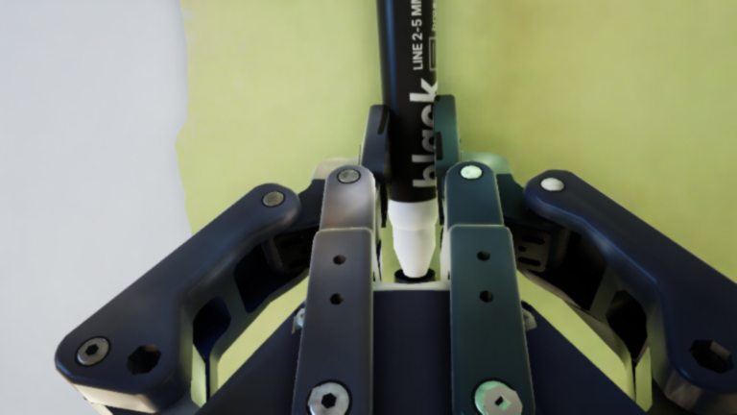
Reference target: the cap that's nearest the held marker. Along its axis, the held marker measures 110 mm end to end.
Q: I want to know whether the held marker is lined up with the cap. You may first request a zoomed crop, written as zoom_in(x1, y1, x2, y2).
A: zoom_in(340, 150, 520, 330)
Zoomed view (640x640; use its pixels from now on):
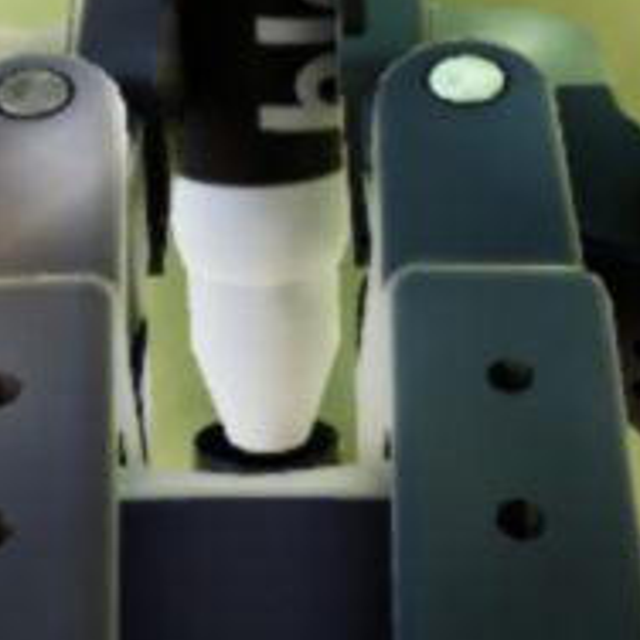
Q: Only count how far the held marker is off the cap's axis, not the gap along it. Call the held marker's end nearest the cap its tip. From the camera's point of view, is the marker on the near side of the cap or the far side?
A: The near side.
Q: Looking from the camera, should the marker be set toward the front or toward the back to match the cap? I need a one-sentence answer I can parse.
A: It should be set toward the back.
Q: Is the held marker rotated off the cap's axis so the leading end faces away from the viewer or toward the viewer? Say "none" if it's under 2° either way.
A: Away
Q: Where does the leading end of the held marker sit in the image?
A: (268, 434)
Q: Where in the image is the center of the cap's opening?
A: (266, 441)
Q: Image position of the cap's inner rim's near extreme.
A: (267, 468)
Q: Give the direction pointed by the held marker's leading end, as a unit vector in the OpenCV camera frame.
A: [0.06, 0.95, 0.30]
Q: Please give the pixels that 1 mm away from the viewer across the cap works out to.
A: 3.5
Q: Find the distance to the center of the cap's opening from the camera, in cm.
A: 17.0 cm
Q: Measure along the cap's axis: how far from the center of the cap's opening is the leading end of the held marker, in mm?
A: 1.3 mm
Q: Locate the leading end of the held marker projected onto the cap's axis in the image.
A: (265, 428)
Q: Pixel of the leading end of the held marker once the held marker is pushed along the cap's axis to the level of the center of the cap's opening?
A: (269, 446)
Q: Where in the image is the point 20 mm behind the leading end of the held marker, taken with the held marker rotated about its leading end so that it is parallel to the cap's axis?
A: (258, 240)
